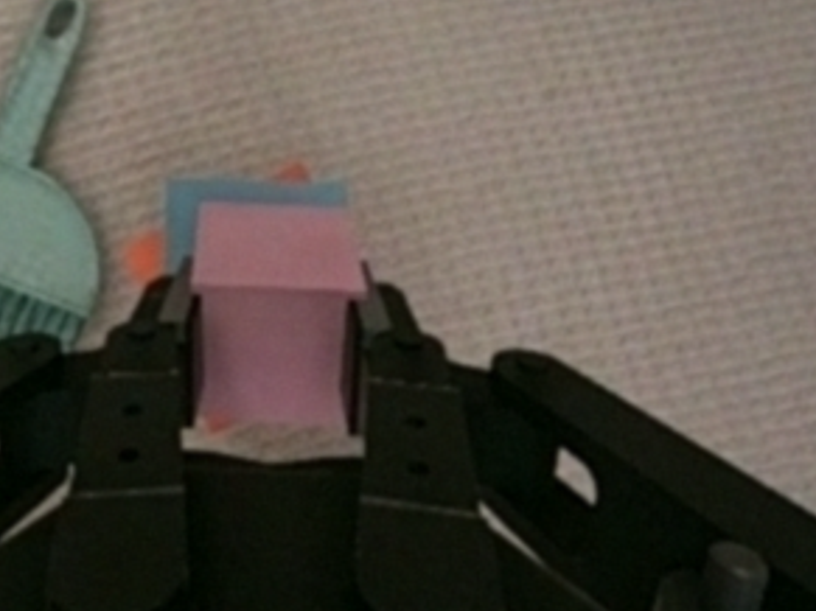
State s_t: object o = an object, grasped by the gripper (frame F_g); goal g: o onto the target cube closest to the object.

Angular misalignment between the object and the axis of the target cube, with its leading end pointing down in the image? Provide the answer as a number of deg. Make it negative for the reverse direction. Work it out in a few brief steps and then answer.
Leading end at x=272, y=267
30 mm back along its center line: x=271, y=343
If it were straight, that would be at x=291, y=259
The difference has a component of 83.1 px down in the image
At about 4.87 px/mm, that's 83.1 / 4.87 = 17.1 mm
Its back end leans asin(17.1 / 30) = 35° that way, so its leading end points up in the image
Answer: -35

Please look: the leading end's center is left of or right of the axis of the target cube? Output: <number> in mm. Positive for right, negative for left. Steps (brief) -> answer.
Leading end at x=272, y=267, target cube at x=256, y=272
Gap along the axis ≈ 15.0 mm
Pushed straight on, it lands at x=266, y=270
Its miss has a component of 9.5 px right
Scale that way ≈ 3.69 px/mm
Offset = 9.5 / 3.69 = 2.6 mm
Answer: +2.6

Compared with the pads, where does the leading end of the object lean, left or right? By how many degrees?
0°

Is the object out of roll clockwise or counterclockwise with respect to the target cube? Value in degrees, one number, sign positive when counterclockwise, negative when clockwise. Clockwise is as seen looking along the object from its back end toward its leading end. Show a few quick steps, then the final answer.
Across its leading end, its midline runs from x=202, y=265 to x=343, y=269
Matched to the target cube, that would run from x=202, y=264 to x=343, y=271
So it's rolled about 1° counterclockwise
Answer: +1

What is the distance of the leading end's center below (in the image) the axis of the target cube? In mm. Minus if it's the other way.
-0.5
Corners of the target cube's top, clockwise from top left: x=165, y=177, x=348, y=182, x=349, y=369, x=158, y=367
